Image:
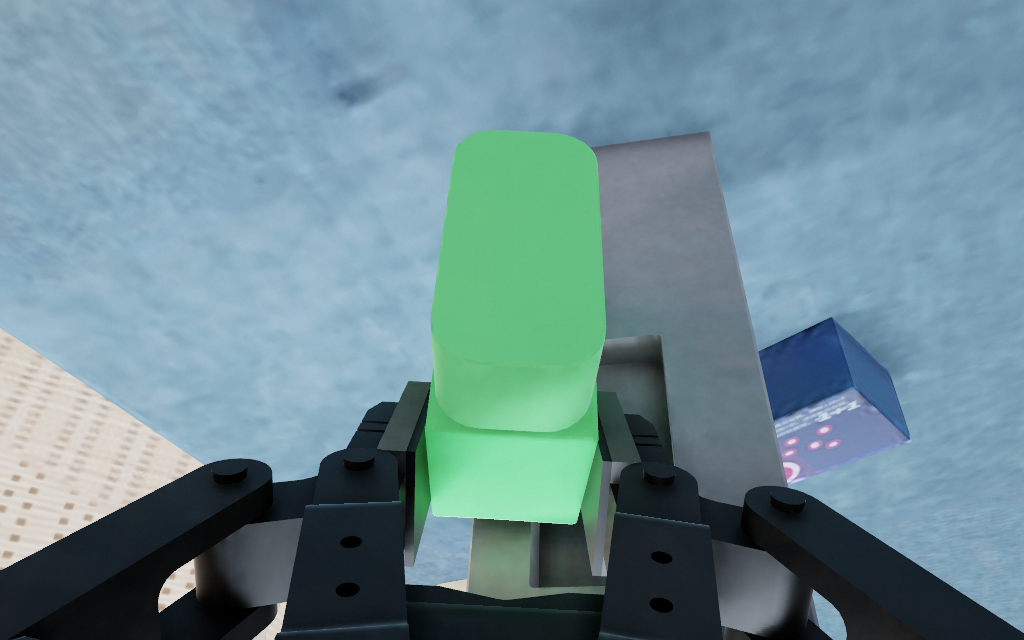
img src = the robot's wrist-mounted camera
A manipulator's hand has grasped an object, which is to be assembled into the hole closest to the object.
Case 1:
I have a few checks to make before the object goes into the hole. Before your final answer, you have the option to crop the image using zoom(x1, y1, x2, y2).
zoom(300, 70, 840, 610)
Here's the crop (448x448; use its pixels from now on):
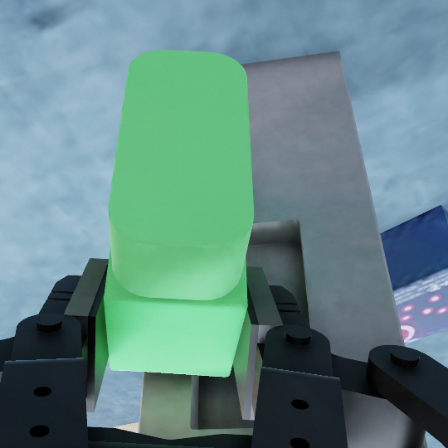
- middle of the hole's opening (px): [250, 313]
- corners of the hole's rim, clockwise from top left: [195, 228], [299, 219], [323, 425], [190, 430]
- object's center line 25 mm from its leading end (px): [179, 219]
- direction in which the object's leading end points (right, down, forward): [-0.05, 0.63, 0.77]
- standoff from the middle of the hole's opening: 4.9 mm
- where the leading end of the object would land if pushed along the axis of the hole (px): [178, 281]
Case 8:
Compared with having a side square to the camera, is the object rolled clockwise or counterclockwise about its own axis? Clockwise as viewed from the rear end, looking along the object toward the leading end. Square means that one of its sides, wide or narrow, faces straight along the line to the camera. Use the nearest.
counterclockwise
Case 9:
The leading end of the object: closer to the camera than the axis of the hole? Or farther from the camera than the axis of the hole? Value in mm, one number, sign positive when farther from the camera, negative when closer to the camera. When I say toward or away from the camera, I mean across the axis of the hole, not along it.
16.9
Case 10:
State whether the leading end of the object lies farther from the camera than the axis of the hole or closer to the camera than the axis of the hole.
farther
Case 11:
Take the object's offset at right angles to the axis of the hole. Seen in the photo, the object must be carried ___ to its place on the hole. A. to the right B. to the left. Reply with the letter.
A
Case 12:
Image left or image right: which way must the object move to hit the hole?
Image right
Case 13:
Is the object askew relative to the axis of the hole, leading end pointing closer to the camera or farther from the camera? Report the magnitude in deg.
4 degrees farther
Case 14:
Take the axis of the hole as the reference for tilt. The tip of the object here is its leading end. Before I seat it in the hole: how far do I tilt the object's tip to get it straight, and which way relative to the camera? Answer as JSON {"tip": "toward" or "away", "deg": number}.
{"tip": "toward", "deg": 4}
